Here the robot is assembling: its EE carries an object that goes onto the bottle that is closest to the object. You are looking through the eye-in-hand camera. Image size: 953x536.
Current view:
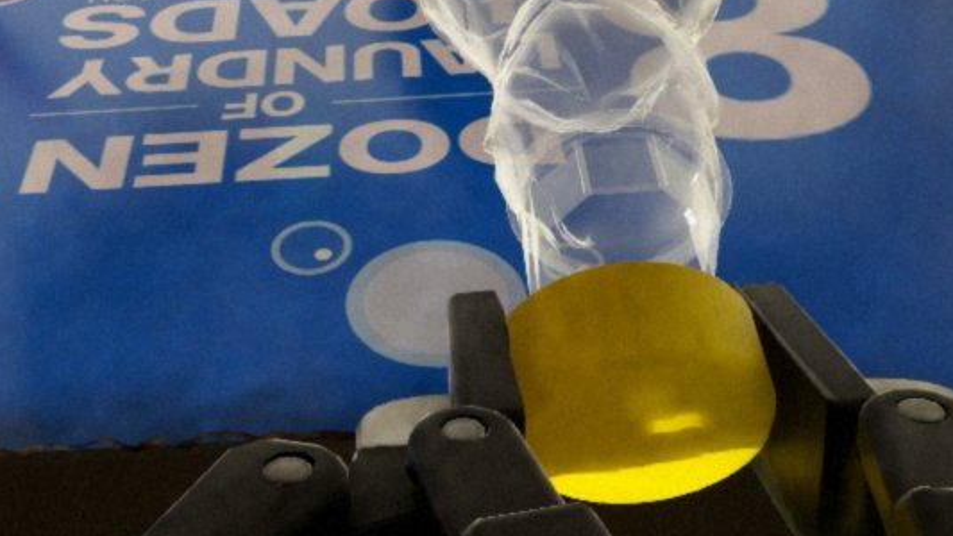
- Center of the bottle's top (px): (623, 259)
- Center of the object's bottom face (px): (622, 343)
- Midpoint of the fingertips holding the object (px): (610, 344)
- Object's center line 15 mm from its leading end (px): (641, 436)
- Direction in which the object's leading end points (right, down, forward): [-0.06, -0.74, 0.67]
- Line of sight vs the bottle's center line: 43°
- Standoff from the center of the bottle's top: 20.6 mm
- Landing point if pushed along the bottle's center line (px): (601, 245)
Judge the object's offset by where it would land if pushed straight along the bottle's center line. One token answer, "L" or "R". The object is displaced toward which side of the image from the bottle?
L
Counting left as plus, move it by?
-2.7 mm
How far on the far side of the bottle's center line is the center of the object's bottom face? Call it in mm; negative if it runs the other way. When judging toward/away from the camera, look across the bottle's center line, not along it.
-3.8
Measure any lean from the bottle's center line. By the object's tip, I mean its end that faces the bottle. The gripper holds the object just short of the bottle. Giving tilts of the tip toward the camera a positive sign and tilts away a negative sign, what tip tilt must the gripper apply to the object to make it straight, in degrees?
-7°
